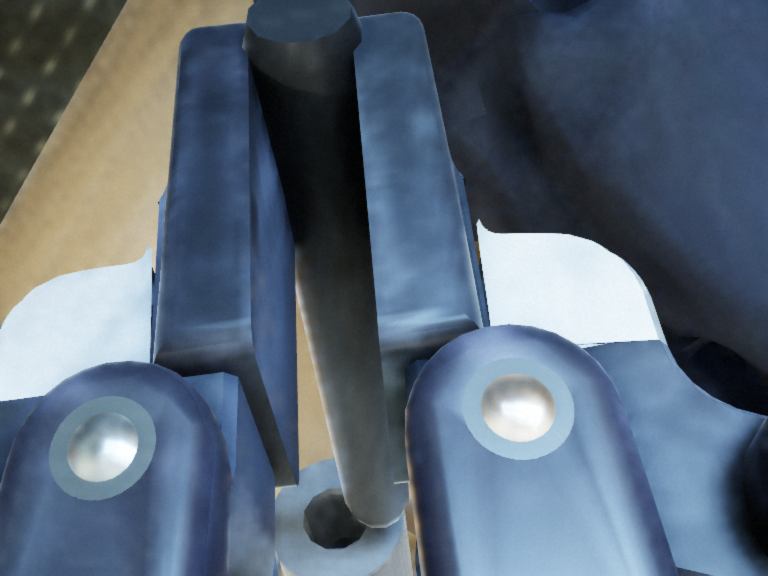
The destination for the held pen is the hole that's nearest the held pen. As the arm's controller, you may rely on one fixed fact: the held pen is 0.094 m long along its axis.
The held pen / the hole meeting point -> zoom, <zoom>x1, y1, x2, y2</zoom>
<zoom>260, 326, 510, 576</zoom>
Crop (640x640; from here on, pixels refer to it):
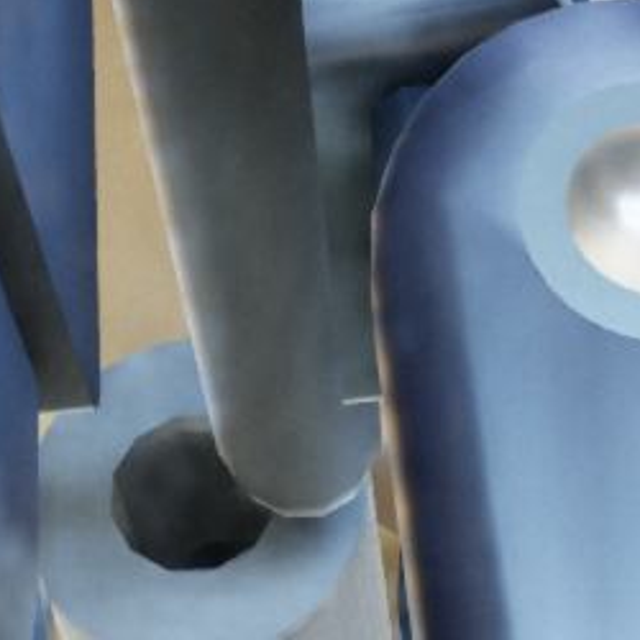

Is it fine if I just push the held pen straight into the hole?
No. Move the held pen 7.9 mm to the left and 3.3 mm away from the viewer. Then slide it straight in.
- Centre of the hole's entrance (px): (194, 490)
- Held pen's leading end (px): (304, 455)
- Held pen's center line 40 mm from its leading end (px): (249, 119)
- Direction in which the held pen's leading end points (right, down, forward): [0.07, 0.64, 0.76]
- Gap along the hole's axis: 7.7 mm
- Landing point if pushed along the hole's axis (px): (313, 504)
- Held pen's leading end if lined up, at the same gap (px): (180, 440)
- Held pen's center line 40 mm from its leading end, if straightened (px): (238, 112)
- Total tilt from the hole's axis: 1.1 degrees
